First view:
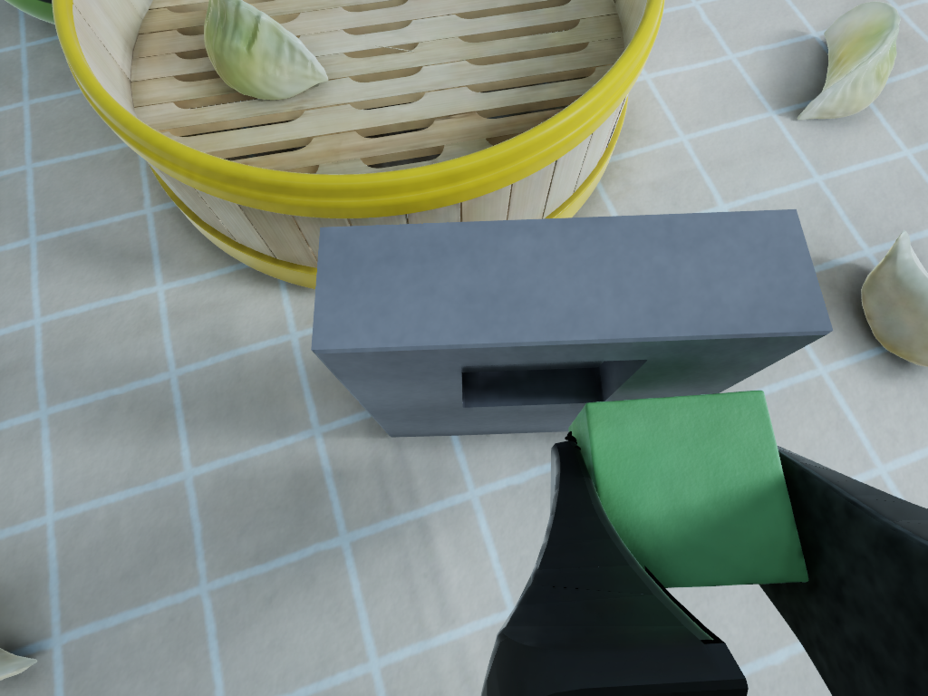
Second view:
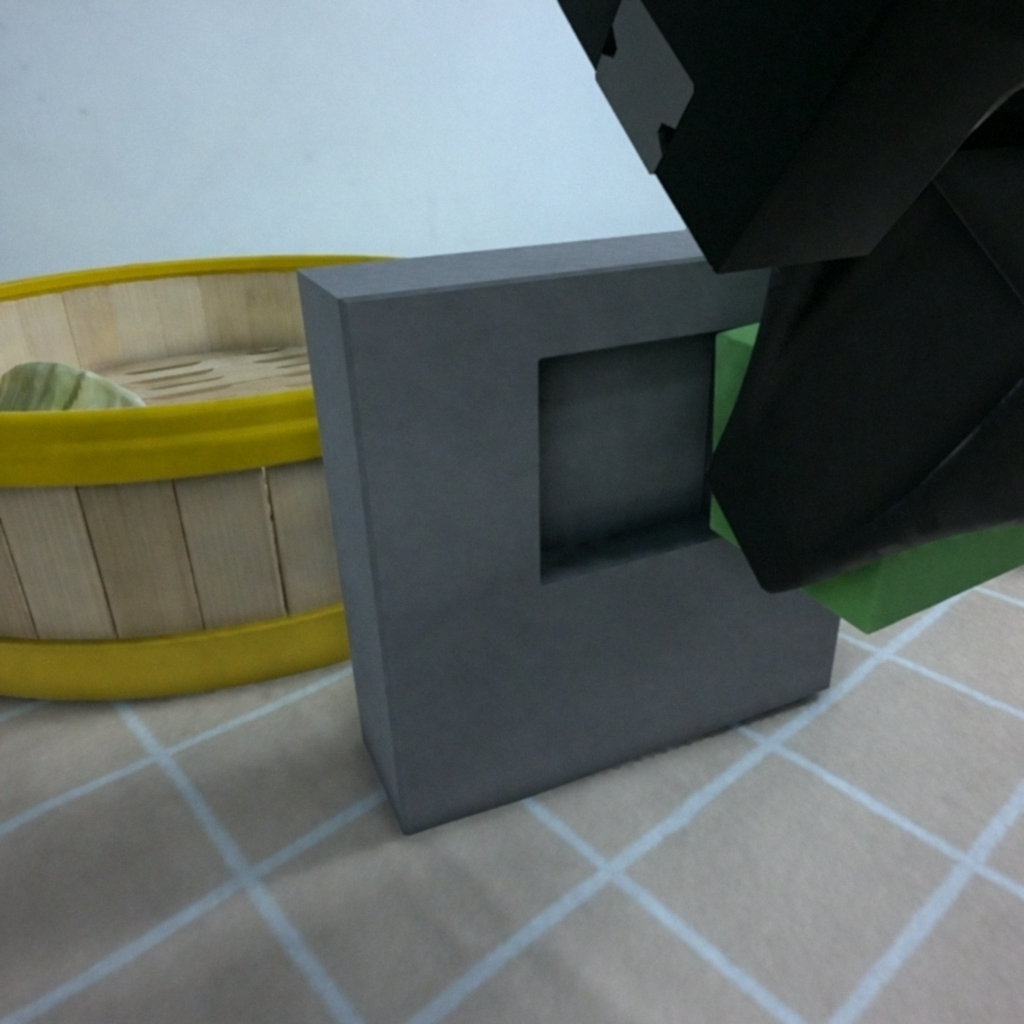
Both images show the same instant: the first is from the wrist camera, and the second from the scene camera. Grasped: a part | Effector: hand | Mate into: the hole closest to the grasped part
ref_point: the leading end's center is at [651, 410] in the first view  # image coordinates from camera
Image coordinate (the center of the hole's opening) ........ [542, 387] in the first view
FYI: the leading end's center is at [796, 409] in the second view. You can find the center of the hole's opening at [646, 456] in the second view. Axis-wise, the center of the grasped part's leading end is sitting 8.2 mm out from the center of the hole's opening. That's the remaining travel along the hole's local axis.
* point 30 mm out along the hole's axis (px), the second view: [767, 529]
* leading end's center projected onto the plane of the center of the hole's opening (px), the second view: [763, 396]
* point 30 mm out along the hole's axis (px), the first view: [553, 515]

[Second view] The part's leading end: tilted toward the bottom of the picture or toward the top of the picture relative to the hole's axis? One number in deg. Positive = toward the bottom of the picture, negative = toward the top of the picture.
-1

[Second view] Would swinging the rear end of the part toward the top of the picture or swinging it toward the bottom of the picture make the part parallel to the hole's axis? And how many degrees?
up, 1°
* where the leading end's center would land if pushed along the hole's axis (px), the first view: [645, 376]

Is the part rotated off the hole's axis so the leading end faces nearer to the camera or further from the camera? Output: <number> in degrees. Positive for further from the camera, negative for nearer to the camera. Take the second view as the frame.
-2
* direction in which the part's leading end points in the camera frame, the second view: [-0.43, -0.41, 0.80]
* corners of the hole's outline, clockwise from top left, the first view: [459, 366], [648, 359], [603, 402], [463, 407]
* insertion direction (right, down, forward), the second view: [-0.41, -0.38, 0.83]

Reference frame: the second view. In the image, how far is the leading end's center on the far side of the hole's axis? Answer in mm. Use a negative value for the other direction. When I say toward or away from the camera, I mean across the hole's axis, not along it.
+16.9

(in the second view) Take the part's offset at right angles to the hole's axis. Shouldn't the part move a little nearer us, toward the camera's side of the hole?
Yes

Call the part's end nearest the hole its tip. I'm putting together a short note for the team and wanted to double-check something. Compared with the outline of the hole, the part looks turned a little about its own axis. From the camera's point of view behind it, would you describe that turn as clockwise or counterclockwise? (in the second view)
Counterclockwise

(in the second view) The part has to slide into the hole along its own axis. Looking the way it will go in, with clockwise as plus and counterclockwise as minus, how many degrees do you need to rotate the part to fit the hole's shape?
+5°

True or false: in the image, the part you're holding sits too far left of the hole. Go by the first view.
False

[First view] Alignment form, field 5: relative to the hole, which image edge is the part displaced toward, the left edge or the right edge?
Right edge
